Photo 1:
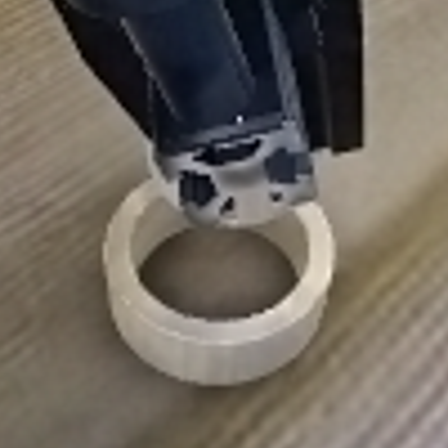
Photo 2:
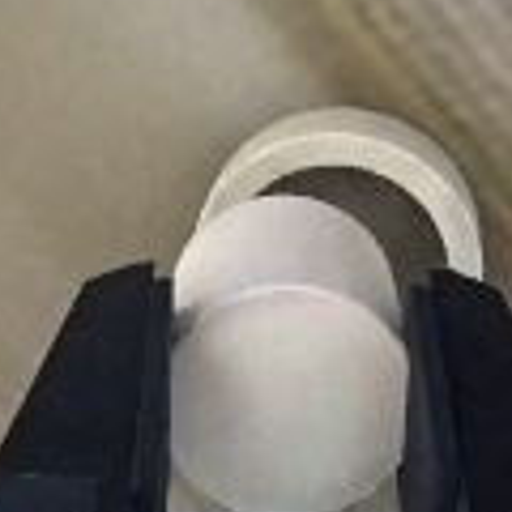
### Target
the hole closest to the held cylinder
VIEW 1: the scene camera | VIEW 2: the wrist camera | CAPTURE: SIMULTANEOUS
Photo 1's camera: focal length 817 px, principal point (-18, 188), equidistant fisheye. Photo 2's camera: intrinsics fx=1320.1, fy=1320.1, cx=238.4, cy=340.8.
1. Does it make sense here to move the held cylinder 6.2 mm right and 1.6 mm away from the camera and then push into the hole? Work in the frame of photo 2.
Not yet. Swing the held cylinder's back end 7° left, pivoting on its leading end. Then make that move, and slide it straight in.
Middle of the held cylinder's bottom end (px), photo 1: (233, 153)
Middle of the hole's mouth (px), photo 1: (219, 242)
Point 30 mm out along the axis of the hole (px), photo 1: (222, 119)
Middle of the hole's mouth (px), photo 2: (334, 276)
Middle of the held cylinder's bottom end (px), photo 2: (282, 301)
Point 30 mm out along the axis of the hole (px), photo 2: (318, 365)
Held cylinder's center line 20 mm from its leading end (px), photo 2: (285, 366)
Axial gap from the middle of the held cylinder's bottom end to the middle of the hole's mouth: 16.5 mm
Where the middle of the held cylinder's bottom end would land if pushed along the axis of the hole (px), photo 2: (293, 257)
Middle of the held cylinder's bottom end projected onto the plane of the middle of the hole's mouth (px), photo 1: (230, 216)
